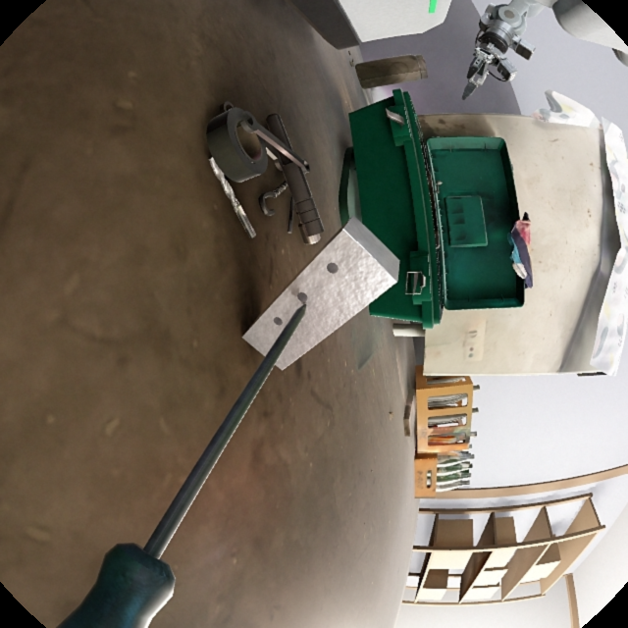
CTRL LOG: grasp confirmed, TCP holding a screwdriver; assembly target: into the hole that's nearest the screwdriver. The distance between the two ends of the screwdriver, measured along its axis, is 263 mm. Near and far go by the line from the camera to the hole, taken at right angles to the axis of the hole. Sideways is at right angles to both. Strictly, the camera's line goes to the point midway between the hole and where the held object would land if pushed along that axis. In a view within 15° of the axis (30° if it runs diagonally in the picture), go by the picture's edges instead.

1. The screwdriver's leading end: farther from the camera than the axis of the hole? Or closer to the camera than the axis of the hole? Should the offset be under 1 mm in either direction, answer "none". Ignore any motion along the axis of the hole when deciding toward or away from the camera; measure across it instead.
Farther
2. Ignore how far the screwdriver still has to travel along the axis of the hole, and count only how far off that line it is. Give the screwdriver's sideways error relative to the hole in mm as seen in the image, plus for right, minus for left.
+4.0 mm
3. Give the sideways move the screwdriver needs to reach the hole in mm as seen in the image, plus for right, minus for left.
-4.0 mm
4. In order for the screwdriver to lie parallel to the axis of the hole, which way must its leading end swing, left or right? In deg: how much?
Left, 1 degree
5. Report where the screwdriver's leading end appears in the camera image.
[305, 305]
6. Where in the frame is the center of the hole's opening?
[302, 297]
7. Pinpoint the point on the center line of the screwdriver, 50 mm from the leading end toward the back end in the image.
[270, 359]
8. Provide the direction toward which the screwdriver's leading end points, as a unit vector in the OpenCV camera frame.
[0.31, -0.54, 0.79]
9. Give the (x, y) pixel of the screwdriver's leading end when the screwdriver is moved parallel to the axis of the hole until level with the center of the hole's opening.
[305, 305]
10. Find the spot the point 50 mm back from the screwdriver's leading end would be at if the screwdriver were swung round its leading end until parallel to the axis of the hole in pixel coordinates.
[271, 360]
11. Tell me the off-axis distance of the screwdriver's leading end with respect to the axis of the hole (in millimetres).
5.6 mm
